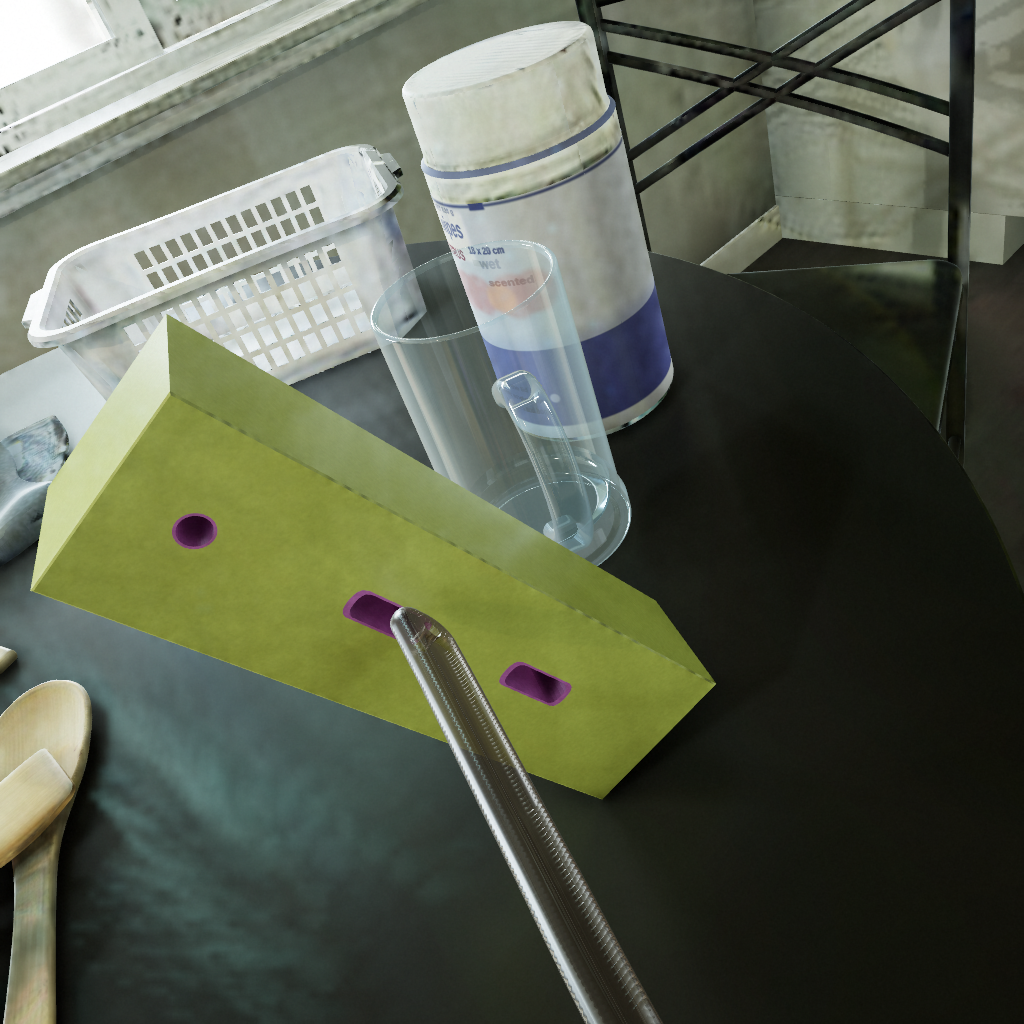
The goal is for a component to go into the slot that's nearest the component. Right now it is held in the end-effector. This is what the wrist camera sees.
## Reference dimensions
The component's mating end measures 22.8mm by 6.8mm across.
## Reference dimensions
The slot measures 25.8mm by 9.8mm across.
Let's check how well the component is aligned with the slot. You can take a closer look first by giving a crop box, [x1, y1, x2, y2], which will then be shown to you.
[220, 480, 570, 830]
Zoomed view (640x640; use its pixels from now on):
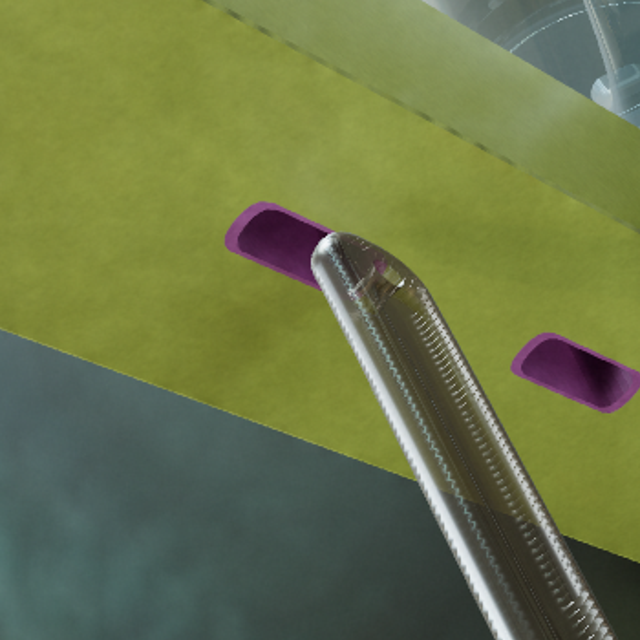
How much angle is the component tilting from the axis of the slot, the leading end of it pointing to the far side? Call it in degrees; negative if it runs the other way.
1
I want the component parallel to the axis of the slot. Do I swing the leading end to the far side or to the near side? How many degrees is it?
1° to the near side
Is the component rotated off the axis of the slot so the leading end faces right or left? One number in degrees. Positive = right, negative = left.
-4
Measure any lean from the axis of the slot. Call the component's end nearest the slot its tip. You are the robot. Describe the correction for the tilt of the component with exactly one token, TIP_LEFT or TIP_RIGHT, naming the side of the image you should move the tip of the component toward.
TIP_RIGHT
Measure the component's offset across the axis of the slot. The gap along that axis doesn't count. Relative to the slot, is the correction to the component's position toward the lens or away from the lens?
Away from the lens
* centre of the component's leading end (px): [355, 250]
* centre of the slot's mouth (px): [308, 252]
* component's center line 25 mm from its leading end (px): [403, 343]
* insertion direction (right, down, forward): [-0.32, -0.53, 0.79]
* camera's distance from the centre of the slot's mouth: 28.2 cm
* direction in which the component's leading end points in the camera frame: [-0.38, -0.49, 0.78]
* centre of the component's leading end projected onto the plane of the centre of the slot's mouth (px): [349, 233]
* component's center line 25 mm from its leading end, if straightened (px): [393, 350]
